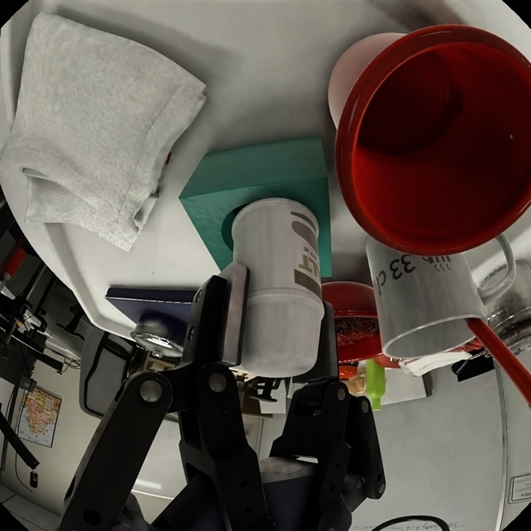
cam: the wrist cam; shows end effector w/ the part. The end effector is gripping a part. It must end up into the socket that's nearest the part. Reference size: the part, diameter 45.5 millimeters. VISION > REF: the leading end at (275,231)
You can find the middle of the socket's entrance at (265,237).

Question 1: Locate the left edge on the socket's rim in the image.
(221,232)
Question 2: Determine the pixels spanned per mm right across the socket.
1.8
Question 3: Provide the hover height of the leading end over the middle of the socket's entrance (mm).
4.3 mm
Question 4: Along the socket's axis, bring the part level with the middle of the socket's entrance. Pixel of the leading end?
(275,226)
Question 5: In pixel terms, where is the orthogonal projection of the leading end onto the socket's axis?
(264,243)
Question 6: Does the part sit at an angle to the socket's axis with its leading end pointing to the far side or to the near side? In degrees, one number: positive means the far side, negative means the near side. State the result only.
0
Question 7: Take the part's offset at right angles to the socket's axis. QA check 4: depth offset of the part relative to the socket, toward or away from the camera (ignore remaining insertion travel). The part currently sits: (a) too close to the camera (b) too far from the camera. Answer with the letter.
a
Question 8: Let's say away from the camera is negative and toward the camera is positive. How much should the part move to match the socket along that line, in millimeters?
-9.9 mm
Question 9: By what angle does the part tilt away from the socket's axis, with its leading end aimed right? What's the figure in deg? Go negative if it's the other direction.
-6
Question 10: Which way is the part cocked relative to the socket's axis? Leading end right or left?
Left
